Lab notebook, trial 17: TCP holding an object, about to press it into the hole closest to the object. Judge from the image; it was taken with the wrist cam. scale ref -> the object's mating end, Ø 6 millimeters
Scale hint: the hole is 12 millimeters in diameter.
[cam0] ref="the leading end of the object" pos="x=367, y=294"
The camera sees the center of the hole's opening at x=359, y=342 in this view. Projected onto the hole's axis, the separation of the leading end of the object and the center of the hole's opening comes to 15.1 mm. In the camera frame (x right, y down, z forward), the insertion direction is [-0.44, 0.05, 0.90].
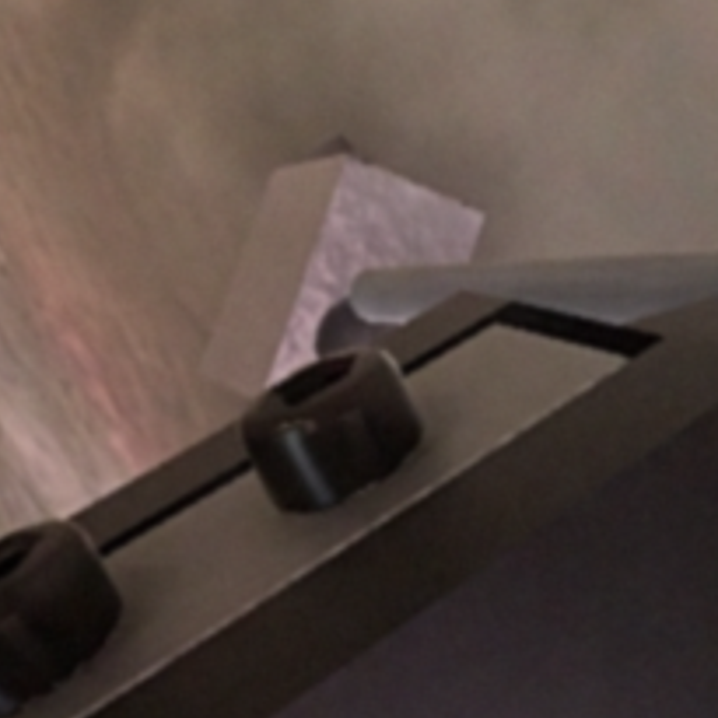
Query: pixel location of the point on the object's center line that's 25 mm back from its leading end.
x=495, y=292

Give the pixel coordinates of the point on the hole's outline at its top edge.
x=367, y=295

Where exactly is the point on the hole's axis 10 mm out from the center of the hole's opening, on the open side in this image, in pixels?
x=389, y=349

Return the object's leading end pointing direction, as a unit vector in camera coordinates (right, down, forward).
[-0.54, 0.09, 0.84]

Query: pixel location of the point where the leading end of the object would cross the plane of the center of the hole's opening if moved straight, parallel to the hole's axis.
x=324, y=289

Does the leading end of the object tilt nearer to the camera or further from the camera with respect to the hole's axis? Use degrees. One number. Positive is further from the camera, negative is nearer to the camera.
-6

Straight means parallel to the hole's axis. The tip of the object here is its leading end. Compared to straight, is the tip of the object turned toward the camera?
Yes

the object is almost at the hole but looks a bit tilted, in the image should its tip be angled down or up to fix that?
its tip should be angled up.

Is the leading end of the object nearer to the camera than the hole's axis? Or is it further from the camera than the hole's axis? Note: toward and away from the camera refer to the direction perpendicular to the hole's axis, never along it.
nearer

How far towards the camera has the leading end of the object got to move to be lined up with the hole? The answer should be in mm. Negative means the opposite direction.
-5.9
